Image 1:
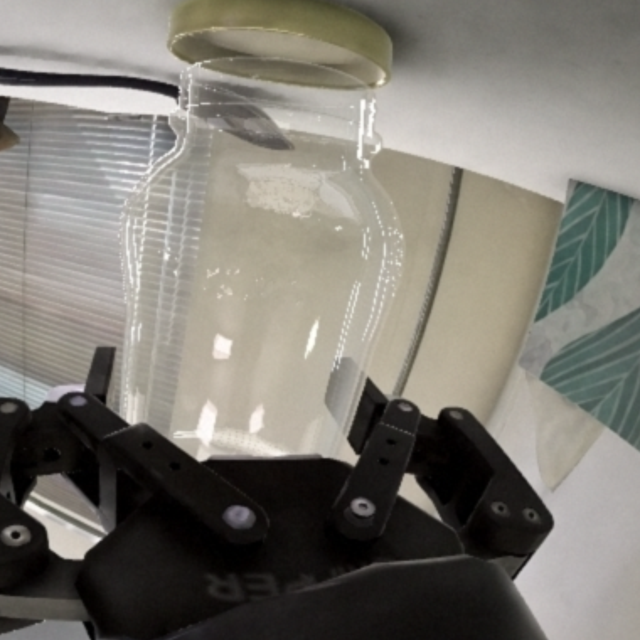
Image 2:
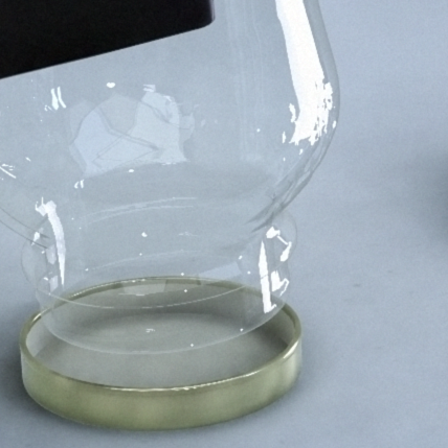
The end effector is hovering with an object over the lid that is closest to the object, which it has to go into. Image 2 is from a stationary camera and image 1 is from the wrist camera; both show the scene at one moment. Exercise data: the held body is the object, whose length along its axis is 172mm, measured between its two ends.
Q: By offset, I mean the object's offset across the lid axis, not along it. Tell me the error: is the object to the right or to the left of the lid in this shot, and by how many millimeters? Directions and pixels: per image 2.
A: To the right, 1.6 millimeters
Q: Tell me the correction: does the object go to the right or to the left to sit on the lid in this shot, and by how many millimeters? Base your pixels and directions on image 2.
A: To the left, 1.6 millimeters
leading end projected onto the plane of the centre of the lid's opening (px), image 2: (166, 325)
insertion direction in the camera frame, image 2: [0.05, 0.92, 0.39]
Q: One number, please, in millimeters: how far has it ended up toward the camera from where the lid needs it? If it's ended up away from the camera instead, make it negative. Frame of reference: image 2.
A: -2.7 mm
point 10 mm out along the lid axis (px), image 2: (158, 291)
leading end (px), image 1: (278, 84)
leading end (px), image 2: (165, 302)
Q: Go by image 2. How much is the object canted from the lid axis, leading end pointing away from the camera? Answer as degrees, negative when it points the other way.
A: +1
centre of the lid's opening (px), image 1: (278, 63)
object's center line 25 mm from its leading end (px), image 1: (272, 164)
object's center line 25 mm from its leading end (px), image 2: (153, 203)
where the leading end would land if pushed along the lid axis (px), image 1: (280, 65)
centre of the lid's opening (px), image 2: (160, 330)
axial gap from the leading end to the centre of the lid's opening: 0.59 cm
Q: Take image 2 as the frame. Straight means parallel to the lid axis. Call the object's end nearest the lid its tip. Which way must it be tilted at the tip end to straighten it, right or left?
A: left
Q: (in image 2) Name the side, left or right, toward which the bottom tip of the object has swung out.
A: right
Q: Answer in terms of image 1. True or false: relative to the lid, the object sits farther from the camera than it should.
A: True
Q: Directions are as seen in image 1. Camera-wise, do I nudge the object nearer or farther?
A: nearer
